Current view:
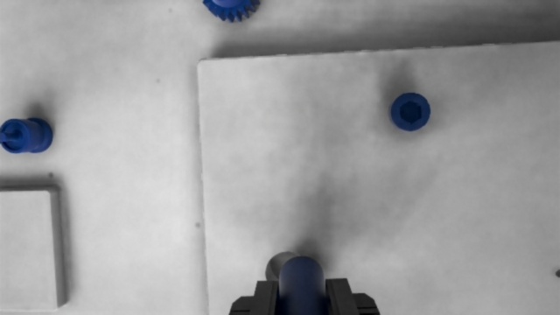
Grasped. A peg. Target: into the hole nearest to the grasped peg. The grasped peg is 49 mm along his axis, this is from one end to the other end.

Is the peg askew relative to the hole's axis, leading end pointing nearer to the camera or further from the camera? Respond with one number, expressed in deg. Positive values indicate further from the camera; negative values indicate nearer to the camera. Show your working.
Leading end at [301, 276]
20 mm back along its center line: [302, 303]
If it were straight, that would be at [297, 295]
The difference has a component of 6.7 px further from the camera
At about 2.98 px/mm, that's 6.7 / 2.98 = 2.2 mm
Its back end leans asin(2.2 / 20) = 6° that way, so its leading end points nearer to the camera
So: -6

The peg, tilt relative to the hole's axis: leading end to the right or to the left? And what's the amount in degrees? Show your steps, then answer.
Leading end at [301, 276]
20 mm back along its center line: [302, 303]
If it were straight, that would be at [297, 295]
The difference has a component of 6.9 px to the right
At about 3.09 px/mm, that's 6.9 / 3.09 = 2.2 mm
Its back end leans asin(2.2 / 20) = 6° that way, so its leading end points to the left
So: left, 6°

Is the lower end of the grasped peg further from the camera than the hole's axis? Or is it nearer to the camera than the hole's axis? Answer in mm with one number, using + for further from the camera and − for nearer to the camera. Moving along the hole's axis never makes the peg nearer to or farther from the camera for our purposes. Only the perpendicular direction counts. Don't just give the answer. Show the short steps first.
Leading end at [301, 276], hole at [287, 273]
Gap along the axis ≈ 3.3 mm
Pushed straight in, it lands at [302, 273]
Its miss has a component of 4.1 px nearer to the camera
Scale that way ≈ 2.61 px/mm
Offset = 4.1 / 2.61 = 1.6 mm
So: -1.6
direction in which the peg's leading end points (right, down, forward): [0.02, -0.21, 0.98]
